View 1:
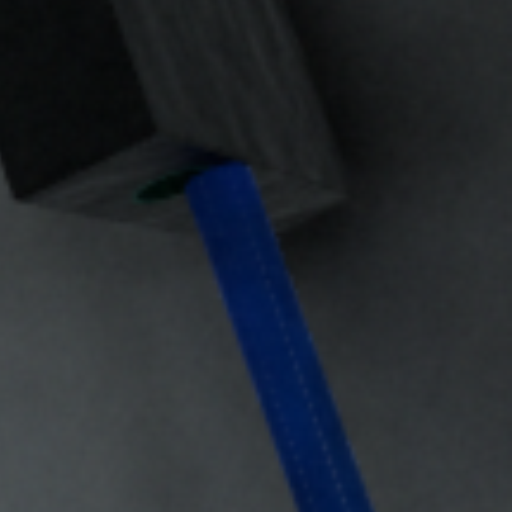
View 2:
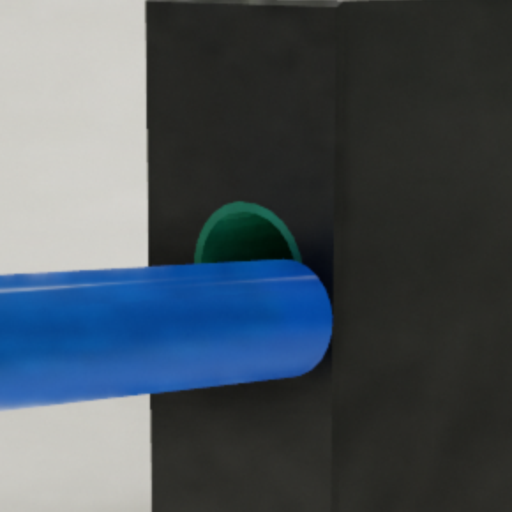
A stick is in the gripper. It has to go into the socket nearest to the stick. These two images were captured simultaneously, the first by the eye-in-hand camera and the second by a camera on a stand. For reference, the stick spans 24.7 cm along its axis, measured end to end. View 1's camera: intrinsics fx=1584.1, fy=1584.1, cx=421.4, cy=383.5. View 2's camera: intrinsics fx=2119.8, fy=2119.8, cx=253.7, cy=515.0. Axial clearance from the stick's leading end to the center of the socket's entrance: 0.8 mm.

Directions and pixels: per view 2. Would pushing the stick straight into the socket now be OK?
Not yet. Swing the stick's back end 3.6° toward the bottom of the picture and 2.9° away from the viewer, pivoting on its leading end. Shift the stick 3 mm toward the top of the picture and 4 mm away from the viewer. Then push it straight in.
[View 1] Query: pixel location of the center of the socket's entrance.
(174, 185)
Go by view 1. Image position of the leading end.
(217, 179)
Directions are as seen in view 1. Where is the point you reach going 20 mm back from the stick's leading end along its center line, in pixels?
(275, 337)
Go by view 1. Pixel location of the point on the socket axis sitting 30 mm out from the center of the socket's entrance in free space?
(260, 429)
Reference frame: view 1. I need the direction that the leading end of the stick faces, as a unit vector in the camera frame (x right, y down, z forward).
[-0.35, -0.92, 0.19]
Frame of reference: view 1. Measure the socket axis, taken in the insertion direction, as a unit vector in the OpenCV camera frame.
[-0.34, -0.93, 0.11]
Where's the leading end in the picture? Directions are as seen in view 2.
(286, 318)
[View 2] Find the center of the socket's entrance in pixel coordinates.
(247, 275)
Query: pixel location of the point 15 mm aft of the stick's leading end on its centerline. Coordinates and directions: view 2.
(131, 332)
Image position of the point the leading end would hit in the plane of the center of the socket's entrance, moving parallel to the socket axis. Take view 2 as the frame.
(294, 316)
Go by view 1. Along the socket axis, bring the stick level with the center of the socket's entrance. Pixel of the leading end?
(215, 172)
